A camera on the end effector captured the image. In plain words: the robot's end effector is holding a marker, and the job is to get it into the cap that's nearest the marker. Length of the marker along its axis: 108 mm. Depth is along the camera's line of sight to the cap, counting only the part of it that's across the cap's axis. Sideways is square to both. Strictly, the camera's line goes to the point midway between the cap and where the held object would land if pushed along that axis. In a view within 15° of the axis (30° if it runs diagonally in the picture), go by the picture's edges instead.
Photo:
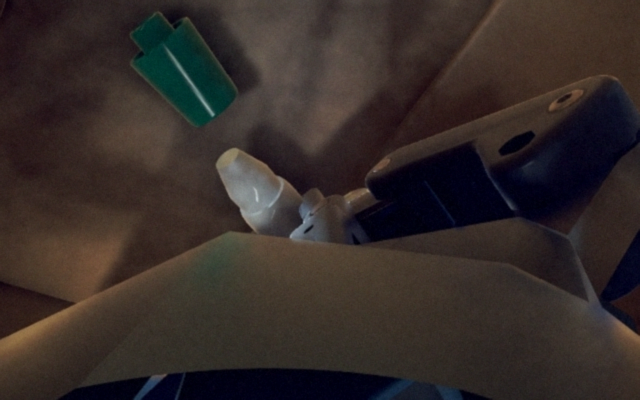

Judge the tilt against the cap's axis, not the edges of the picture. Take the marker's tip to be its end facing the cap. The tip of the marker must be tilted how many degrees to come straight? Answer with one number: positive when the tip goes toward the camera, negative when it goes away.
-5°
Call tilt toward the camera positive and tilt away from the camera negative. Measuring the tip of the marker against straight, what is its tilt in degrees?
+5°
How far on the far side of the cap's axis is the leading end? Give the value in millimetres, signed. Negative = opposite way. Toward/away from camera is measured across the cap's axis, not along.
-5
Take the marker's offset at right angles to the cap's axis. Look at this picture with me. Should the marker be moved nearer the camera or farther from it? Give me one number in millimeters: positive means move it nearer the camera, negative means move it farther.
-5 mm
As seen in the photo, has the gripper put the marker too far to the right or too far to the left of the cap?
It has put it too far to the left.
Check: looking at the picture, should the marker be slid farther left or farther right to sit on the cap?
Farther right
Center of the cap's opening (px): [215, 107]
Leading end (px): [227, 158]
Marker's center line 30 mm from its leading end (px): [286, 222]
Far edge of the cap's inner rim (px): [210, 103]
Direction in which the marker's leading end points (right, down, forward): [-0.52, -0.63, -0.58]
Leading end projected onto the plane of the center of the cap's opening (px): [199, 127]
